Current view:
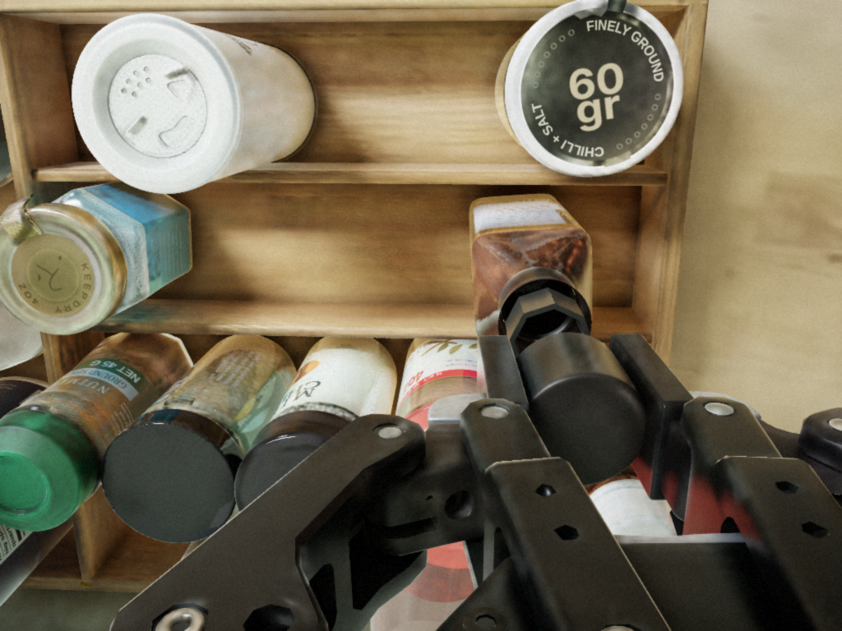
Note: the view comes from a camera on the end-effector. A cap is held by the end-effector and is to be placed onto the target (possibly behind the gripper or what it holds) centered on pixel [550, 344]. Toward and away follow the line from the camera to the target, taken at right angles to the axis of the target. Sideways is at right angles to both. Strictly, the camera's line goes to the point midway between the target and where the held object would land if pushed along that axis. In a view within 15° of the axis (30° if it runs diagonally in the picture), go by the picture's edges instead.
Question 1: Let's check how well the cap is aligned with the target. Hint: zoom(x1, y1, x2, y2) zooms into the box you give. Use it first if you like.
zoom(450, 270, 640, 460)
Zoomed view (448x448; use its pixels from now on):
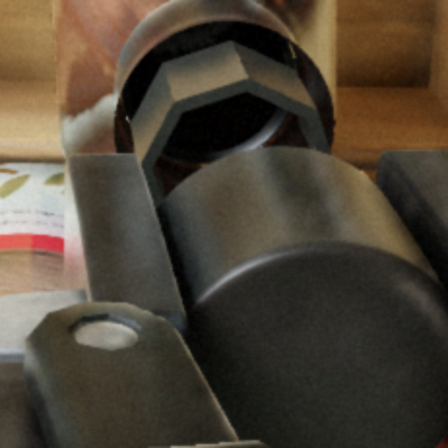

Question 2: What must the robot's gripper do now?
Tilt the cap's back end 8° nearer to the camera, pivoting on its leading end. Move the cap 1.9 mm nearer to the camera. Then push it straight on.
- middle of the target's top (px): (237,174)
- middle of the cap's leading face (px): (268,268)
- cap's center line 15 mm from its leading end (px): (302,352)
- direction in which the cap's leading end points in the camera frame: [-0.01, -0.40, 0.92]
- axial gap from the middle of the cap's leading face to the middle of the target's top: 22.1 mm
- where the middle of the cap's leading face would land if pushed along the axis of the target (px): (241,189)
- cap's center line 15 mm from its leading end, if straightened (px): (292,334)
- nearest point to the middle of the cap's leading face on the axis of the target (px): (264,250)
